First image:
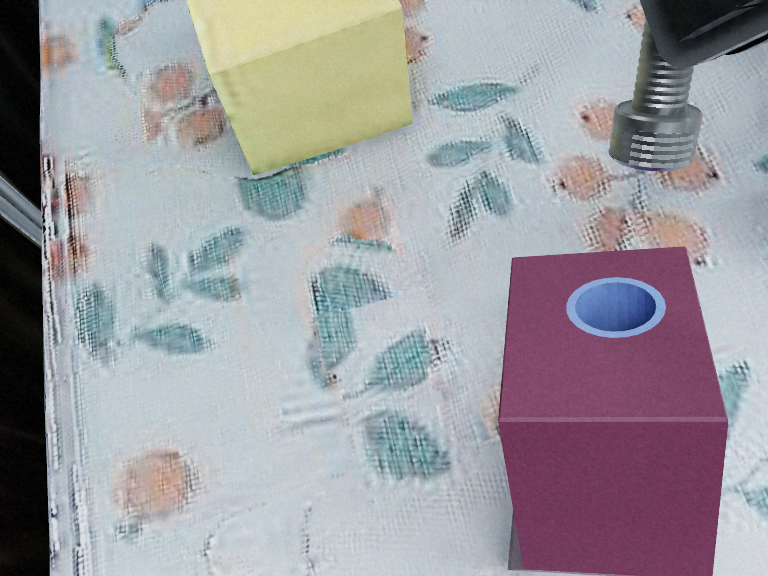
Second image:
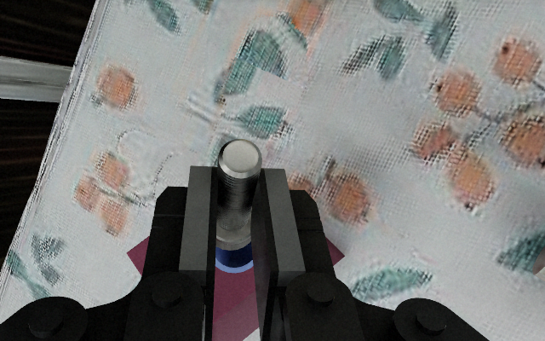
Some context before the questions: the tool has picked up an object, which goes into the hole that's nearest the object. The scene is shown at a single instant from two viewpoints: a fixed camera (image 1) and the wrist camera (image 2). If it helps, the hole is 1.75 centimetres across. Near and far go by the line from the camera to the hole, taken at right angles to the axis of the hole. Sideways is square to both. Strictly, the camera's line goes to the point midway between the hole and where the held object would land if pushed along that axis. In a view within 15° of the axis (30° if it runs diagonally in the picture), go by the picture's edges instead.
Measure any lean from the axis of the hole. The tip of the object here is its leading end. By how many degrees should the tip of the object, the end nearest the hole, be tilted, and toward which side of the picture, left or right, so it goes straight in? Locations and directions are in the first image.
9° to the right

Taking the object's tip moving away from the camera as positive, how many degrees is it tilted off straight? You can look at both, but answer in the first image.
-11°

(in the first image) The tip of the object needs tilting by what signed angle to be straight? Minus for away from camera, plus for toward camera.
-11°

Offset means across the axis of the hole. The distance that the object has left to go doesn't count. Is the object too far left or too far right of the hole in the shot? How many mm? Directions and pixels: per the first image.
Right, 7.3 mm

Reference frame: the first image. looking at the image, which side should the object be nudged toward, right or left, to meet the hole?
left

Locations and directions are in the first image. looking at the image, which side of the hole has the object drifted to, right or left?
right
